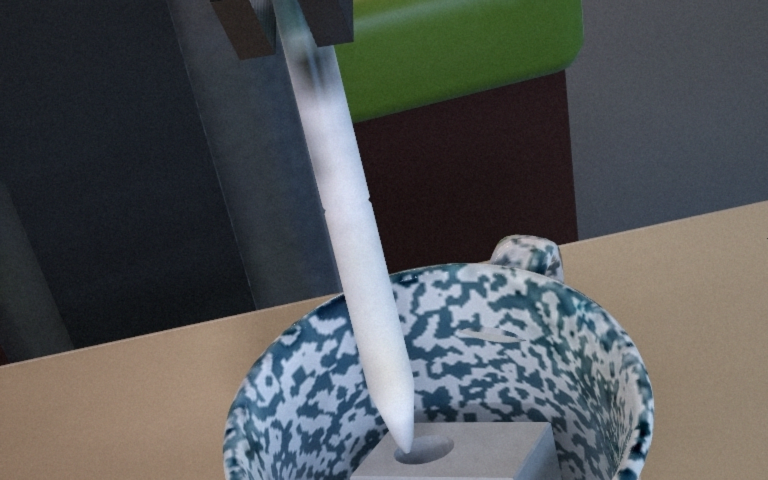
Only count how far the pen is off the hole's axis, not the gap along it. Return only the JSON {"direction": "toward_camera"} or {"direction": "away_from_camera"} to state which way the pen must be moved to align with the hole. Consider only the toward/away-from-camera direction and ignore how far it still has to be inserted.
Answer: {"direction": "away_from_camera"}

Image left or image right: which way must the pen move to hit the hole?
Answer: Image right

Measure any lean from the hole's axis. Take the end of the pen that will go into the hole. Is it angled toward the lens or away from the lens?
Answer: Toward the lens

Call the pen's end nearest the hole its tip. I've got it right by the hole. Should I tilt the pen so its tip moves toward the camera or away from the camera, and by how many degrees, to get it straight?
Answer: Tip away from the camera, 4°
